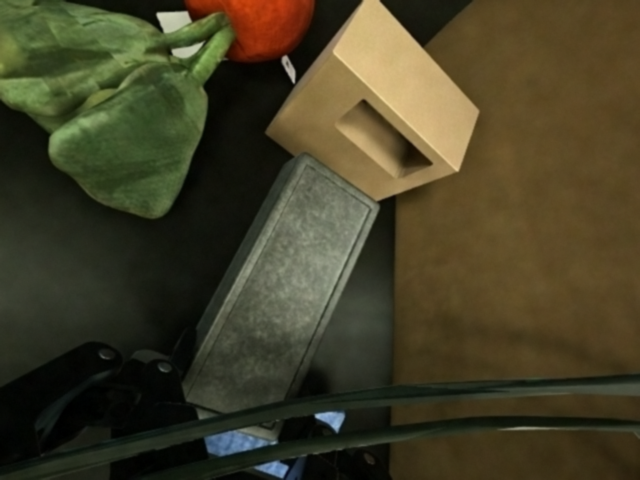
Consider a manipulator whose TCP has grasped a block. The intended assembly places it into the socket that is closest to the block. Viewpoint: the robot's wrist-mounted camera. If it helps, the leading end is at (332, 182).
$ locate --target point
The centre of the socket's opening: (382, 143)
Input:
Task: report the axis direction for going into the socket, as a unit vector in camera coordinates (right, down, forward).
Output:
[0.41, -0.84, 0.36]
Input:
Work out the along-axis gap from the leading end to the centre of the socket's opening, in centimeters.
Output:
3.51
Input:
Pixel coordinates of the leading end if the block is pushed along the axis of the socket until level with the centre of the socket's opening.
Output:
(356, 136)
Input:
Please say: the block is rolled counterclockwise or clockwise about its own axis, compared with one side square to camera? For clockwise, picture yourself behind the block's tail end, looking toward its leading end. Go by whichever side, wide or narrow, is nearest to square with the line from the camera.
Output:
clockwise
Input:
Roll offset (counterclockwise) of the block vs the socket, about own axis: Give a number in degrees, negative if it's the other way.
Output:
0
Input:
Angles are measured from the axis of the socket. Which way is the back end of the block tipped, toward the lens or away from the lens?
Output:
Away from the lens
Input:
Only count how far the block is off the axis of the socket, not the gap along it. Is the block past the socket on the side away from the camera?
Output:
Yes
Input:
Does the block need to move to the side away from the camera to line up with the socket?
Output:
No
